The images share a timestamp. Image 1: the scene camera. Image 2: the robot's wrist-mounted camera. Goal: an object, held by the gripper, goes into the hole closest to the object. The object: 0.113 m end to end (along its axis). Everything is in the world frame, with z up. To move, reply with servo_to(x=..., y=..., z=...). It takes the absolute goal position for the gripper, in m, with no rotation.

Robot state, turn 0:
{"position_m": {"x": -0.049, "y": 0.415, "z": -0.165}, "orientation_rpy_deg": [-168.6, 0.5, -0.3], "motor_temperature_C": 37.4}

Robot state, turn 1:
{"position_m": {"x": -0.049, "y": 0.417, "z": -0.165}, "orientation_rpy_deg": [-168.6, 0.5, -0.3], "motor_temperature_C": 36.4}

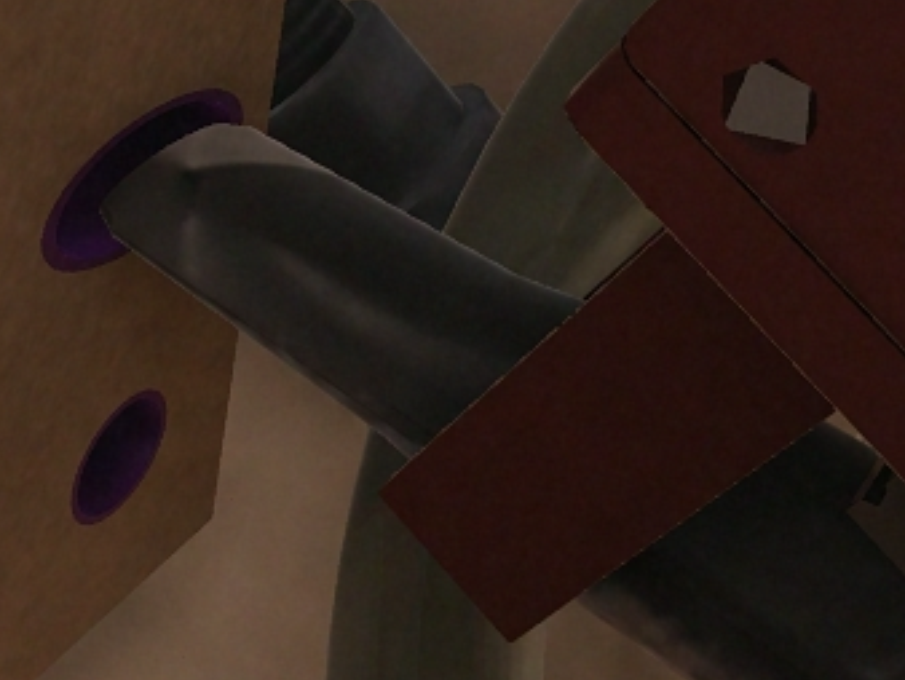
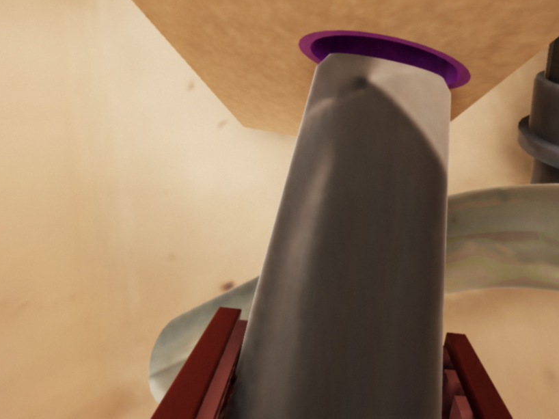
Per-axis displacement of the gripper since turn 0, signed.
{"x": 0.000, "y": 0.002, "z": 0.000}
